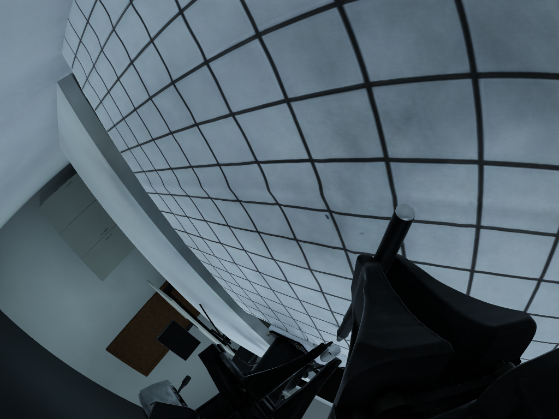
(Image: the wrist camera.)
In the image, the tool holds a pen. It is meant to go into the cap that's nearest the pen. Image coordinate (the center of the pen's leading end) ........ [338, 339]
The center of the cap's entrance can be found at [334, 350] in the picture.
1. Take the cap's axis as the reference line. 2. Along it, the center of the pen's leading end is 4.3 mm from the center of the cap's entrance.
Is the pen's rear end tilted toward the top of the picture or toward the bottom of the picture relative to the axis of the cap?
Up
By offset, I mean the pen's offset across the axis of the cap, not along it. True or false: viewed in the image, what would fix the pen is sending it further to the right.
False
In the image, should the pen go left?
Yes
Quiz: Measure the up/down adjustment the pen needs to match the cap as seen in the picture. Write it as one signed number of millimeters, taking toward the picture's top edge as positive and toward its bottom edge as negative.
-7 mm
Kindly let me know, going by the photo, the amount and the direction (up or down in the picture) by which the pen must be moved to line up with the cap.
Down, 7 mm
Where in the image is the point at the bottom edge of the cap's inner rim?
[334, 355]
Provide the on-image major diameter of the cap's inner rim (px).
12
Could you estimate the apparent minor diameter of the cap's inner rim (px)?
11
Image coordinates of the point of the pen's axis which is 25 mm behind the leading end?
[345, 327]
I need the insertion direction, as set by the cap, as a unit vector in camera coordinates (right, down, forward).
[-0.02, 0.62, 0.79]
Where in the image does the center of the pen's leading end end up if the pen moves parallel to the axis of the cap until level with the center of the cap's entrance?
[337, 340]
